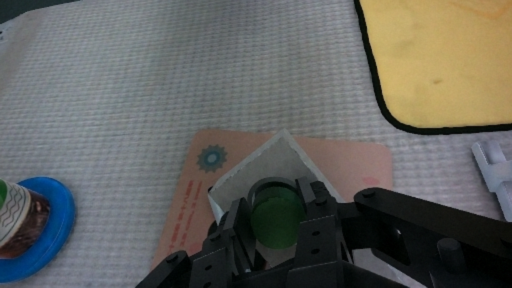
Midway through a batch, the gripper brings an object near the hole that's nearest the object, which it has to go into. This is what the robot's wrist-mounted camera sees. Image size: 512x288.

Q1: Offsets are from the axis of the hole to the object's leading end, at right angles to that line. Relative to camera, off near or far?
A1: Far
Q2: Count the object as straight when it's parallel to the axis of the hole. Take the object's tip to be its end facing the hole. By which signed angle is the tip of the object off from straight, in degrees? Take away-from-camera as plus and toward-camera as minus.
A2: +3°
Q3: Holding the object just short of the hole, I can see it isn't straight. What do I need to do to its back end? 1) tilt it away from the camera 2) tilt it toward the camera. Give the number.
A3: 1
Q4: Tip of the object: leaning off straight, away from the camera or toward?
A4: Away
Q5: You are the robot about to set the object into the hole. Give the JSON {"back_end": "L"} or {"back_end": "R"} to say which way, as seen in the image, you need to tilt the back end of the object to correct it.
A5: {"back_end": "L"}
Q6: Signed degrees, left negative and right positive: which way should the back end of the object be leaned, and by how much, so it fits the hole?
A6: -4°
